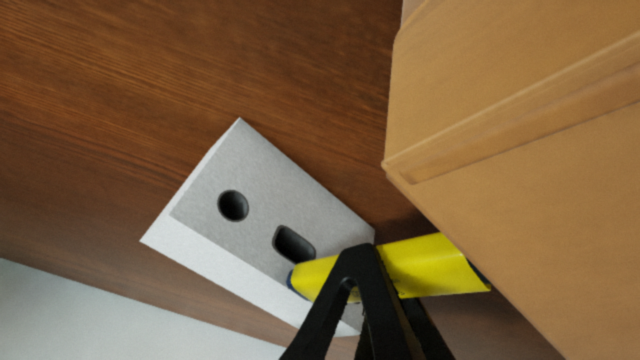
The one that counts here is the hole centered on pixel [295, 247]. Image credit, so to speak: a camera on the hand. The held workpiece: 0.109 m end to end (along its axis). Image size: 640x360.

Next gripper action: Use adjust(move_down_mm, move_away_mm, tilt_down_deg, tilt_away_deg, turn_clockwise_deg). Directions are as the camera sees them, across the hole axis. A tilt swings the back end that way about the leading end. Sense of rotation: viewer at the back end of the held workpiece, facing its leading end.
adjust(-18.4, 8.8, -5, -5, 0)
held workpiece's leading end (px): [298, 285]
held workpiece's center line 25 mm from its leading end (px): [338, 279]
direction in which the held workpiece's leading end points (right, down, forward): [-0.74, 0.32, 0.59]
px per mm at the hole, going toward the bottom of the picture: 1.9
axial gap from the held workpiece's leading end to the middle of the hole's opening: 4.6 mm
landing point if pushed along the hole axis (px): [293, 287]
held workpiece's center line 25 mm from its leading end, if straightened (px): [334, 276]
